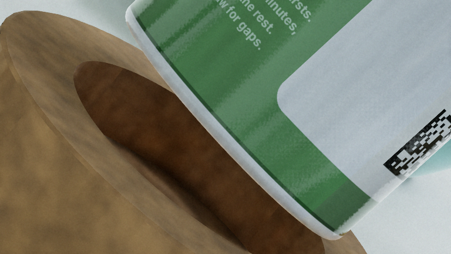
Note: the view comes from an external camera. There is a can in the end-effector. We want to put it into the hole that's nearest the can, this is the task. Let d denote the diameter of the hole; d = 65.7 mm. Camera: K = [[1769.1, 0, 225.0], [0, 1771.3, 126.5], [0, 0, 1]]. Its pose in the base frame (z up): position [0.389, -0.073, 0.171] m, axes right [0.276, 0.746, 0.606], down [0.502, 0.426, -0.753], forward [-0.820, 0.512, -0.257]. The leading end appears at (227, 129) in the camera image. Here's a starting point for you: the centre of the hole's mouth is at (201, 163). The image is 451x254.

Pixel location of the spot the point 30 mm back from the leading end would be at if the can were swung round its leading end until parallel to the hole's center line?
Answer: (316, 18)
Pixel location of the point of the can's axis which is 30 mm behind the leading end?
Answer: (333, 30)
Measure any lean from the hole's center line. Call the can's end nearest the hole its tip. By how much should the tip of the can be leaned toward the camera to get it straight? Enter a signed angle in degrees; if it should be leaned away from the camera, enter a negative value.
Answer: -9°
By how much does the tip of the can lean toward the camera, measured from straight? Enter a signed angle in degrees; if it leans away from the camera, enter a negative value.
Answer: 9°
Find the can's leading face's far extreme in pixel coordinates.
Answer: (234, 115)
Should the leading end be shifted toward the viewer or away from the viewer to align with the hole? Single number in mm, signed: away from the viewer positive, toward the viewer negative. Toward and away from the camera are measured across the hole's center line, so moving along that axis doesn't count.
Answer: 1
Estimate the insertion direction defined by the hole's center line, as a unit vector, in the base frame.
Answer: [0.00, 0.00, -1.00]
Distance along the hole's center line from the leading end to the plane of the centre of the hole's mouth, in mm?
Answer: 9 mm
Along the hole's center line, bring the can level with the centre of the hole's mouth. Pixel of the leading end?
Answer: (199, 163)
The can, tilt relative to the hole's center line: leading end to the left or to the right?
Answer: Left
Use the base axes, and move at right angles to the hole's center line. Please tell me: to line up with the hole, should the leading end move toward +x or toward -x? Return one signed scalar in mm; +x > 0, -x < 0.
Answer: -1
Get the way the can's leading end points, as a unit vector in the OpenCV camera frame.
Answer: [-0.73, 0.67, 0.10]
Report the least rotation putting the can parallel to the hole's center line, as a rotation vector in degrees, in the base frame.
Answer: [12, 3, 0]
